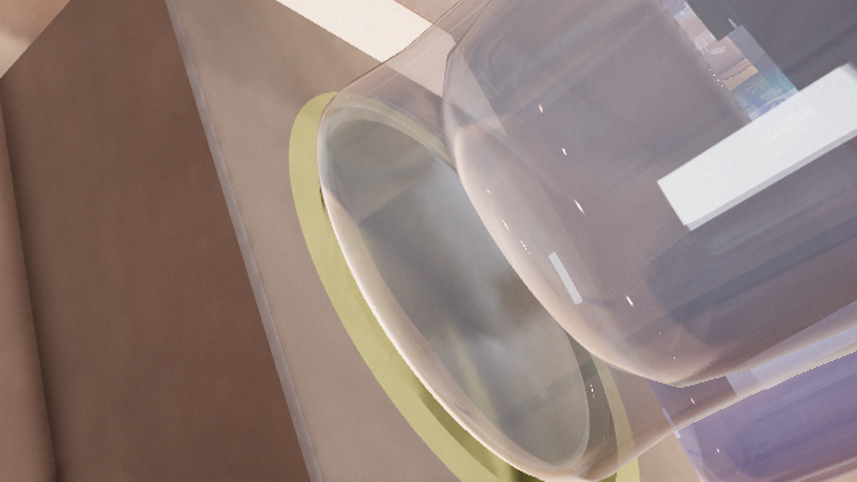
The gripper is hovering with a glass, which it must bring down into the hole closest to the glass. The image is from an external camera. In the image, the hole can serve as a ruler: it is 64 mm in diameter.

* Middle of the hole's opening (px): [478, 298]
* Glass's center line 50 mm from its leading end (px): [793, 60]
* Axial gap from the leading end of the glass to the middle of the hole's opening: 1.7 mm
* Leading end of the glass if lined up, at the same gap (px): [487, 292]
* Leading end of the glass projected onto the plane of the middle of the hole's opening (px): [456, 286]

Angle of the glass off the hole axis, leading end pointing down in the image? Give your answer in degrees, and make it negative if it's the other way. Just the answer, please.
-0.9

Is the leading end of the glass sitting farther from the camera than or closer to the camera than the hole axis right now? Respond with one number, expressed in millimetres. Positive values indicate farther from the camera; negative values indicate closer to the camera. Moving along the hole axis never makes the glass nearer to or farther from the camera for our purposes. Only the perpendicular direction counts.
-4.0

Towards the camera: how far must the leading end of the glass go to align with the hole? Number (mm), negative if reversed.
-4.0

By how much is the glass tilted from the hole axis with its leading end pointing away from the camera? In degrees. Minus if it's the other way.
-0.5
